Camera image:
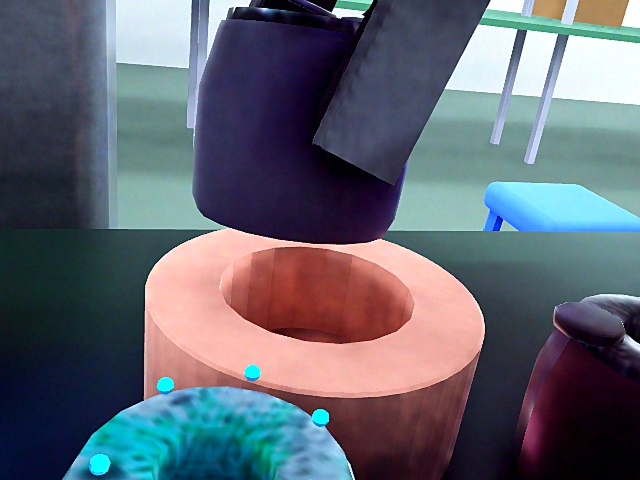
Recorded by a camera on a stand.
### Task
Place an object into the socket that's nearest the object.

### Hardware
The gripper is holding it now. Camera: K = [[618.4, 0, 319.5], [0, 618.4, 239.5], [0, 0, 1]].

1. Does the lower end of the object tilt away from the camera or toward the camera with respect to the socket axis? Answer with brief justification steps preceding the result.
If it were straight, the object would be seen about 68° from end-on
It's seen about 77° from end-on
Its upper end leans 77 - 68 = 9° away from the camera, so its lower end points toward the camera
Final answer: toward

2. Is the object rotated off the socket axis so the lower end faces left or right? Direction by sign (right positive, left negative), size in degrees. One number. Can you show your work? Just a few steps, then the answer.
Lower end at (292, 216)
30 mm back along its center line: (309, 95)
If it were straight, that would be at (306, 97)
The difference has a component of 2.0 px right
At about 4.24 px/mm, that's 2.0 / 4.24 = 0.5 mm
Its upper end leans asin(0.5 / 30) = 1° that way, so its lower end points left
Final answer: -1

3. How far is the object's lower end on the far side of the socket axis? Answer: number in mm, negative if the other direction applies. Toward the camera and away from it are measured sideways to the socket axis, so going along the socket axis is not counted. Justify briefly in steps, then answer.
Lower end at (292, 216), socket at (317, 288)
Gap along the axis ≈ 21.4 mm
Pushed straight in, it lands at (284, 290)
Its miss has a component of 6.4 px toward the camera
Scale that way ≈ 1.78 px/mm
Offset = 6.4 / 1.78 = 3.6 mm
Final answer: -3.6
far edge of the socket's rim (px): (320, 247)
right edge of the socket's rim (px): (414, 300)
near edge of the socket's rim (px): (313, 342)
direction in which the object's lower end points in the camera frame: [-0.14, 0.96, 0.26]
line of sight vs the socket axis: 62 deg
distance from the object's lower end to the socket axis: 9.5 mm
